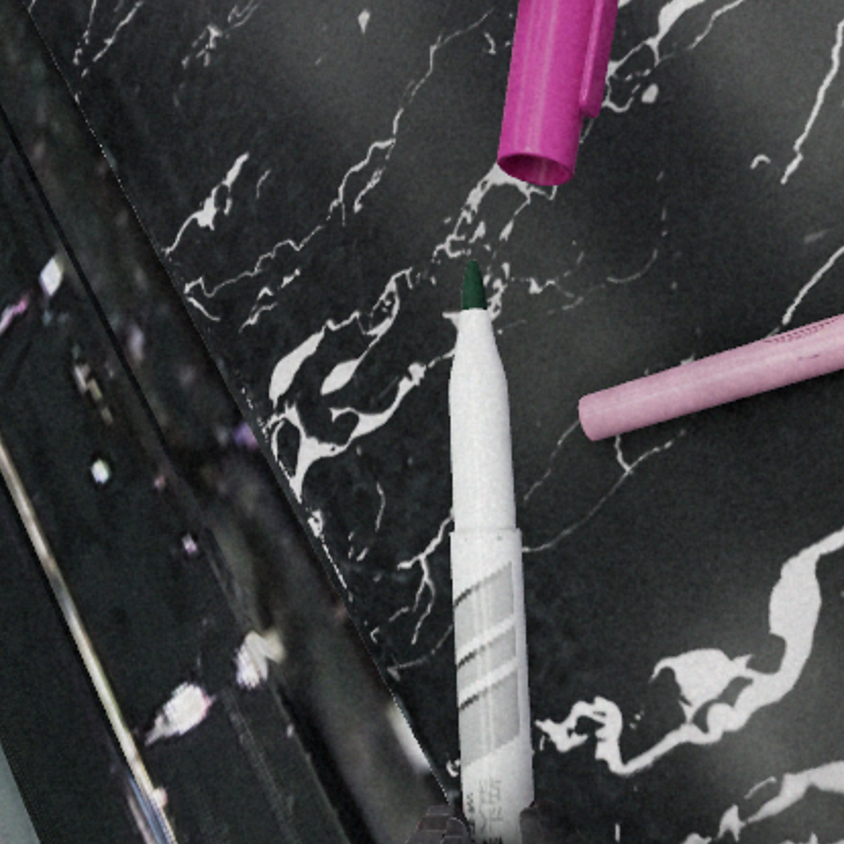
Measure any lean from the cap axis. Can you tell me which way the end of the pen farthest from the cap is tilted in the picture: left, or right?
Right

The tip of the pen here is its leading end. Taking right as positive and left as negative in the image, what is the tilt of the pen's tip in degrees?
-12°

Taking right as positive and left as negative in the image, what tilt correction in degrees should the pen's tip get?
12°

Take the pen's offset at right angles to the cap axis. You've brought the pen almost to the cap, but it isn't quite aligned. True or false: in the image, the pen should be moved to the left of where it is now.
False

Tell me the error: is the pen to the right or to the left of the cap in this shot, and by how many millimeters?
To the left, 6.6 millimeters

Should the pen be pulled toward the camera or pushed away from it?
pushed

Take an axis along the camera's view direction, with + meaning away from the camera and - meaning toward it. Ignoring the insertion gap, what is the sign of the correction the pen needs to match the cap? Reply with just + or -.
+
